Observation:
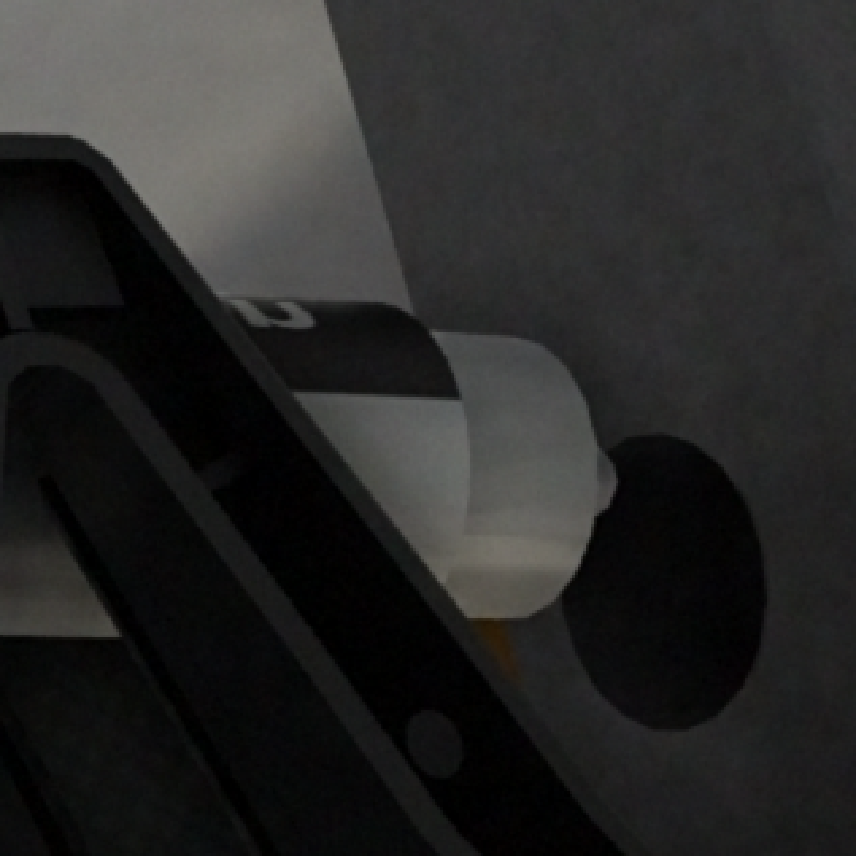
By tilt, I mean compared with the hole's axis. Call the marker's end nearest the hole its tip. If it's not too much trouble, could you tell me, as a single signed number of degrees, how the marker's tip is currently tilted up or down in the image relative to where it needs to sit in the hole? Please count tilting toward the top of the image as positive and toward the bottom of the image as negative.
-2.9°
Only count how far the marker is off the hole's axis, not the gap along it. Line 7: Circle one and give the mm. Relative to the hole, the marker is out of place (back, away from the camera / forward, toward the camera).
Forward, toward the camera, 1.6 mm
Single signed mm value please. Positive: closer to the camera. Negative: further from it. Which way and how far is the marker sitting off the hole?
1.6
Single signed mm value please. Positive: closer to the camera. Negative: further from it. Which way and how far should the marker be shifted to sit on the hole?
-1.6
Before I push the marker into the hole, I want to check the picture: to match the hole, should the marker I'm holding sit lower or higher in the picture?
lower
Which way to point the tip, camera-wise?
Away from the camera.
